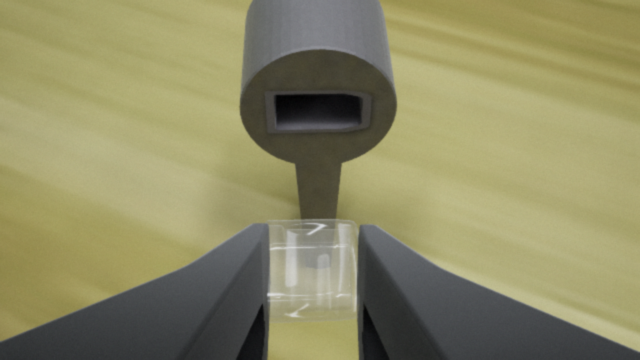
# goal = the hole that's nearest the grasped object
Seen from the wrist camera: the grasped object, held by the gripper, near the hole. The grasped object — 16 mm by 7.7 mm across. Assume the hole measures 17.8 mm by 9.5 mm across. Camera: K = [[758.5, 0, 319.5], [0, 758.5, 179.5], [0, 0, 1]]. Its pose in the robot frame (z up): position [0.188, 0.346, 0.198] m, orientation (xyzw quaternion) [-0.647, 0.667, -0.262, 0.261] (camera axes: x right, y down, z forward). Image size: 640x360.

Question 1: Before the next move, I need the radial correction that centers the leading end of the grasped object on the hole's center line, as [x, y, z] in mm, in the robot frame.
[0.0, -2.0, -0.7]
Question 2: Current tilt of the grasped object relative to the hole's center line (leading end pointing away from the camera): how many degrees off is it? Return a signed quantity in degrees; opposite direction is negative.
-6
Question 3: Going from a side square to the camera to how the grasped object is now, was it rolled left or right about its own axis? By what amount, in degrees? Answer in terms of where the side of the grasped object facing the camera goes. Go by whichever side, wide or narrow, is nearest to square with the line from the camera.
2° left
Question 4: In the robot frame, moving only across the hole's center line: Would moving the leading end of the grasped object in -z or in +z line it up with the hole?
-z
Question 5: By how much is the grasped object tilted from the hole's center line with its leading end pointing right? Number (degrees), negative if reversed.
1
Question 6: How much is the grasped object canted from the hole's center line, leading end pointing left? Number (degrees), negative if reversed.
-1
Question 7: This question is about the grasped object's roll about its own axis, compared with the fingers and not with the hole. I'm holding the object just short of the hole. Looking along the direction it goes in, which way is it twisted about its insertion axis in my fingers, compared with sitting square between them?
Counterclockwise
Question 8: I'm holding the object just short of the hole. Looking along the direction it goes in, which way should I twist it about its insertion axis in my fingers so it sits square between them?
Clockwise
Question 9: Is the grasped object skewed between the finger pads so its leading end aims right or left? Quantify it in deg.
1° left
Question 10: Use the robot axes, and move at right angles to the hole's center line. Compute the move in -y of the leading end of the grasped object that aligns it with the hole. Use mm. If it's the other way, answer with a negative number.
2.0
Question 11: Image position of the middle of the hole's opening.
x=318, y=112
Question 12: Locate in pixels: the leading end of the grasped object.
x=311, y=228
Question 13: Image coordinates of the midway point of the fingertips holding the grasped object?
x=313, y=258
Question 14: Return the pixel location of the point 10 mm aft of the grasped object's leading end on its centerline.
x=312, y=278
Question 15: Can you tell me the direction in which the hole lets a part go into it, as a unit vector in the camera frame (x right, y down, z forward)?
[-0.03, -0.73, 0.69]
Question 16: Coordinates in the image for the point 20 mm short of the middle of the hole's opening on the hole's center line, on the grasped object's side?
x=321, y=183
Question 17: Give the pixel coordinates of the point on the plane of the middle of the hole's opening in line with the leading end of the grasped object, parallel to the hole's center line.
x=308, y=109
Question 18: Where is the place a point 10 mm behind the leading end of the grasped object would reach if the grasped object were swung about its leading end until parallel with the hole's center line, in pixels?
x=313, y=274
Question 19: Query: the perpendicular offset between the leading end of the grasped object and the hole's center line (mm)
2.1
